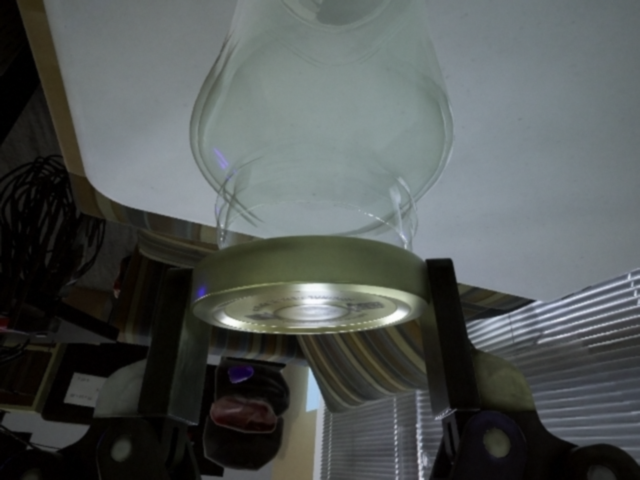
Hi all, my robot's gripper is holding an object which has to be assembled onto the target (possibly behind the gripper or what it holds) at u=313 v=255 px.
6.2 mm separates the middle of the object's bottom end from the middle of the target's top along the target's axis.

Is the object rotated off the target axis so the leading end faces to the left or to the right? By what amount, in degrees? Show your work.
Leading end at (311, 278)
10 mm back along its center line: (311, 313)
If it were straight, that would be at (308, 311)
The difference has a component of 3.2 px to the right
At about 3.57 px/mm, that's 3.2 / 3.57 = 0.9 mm
Its rear end leans asin(0.9 / 10) = 5° that way, so its leading end points to the left
Final answer: 5° left
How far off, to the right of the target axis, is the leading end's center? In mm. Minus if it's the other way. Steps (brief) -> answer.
Leading end at (311, 278), target at (313, 255)
Gap along the axis ≈ 6.2 mm
Pushed straight on, it lands at (312, 259)
Its miss has a component of 0.9 px to the left
Scale that way ≈ 3.38 px/mm
Offset = 0.9 / 3.38 = 0.3 mm
Final answer: -0.3
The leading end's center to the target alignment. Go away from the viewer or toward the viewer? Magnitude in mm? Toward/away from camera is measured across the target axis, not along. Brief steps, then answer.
Leading end at (311, 278), target at (313, 255)
Gap along the axis ≈ 6.2 mm
Pushed straight on, it lands at (312, 259)
Its miss has a component of 4.1 px away from the viewer
Scale that way ≈ 1.55 px/mm
Offset = 4.1 / 1.55 = 2.6 mm
Final answer: 2.6 mm toward
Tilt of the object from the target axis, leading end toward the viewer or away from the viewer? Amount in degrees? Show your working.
If it were straight, the object would be seen about 66° from end-on
It's seen about 73° from end-on
Its rear end leans 73 - 66 = 7° away from the viewer, so its leading end points toward the viewer
Final answer: 7° toward
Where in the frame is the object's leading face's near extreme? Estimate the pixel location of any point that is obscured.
(316, 233)
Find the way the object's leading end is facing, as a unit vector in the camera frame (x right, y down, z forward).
[-0.02, -0.92, 0.38]
